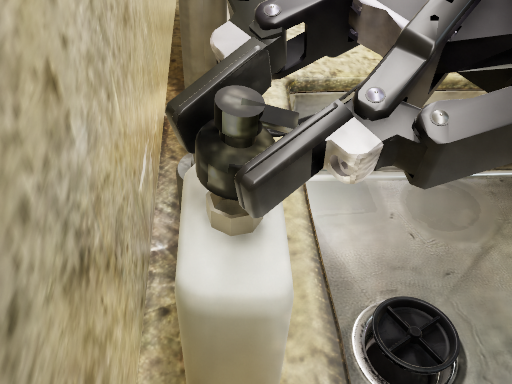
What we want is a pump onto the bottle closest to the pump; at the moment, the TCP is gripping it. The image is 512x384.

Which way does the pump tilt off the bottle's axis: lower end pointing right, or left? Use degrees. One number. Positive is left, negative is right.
3
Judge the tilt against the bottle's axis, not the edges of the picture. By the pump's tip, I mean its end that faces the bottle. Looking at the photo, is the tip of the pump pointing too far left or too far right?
It's pointing too far left.
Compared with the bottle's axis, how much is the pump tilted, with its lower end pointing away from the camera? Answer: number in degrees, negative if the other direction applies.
7
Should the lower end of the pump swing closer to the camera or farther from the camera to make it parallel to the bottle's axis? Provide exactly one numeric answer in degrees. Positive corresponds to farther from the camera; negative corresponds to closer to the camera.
-7
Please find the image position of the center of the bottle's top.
[234, 197]
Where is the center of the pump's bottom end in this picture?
[234, 173]
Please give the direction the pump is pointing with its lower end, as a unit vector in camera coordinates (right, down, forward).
[-0.08, 0.63, 0.78]
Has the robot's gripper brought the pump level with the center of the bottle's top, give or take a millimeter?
no
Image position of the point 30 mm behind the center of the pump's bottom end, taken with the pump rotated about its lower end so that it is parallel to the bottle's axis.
[234, 94]
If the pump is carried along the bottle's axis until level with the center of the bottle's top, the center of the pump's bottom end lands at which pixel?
[234, 196]
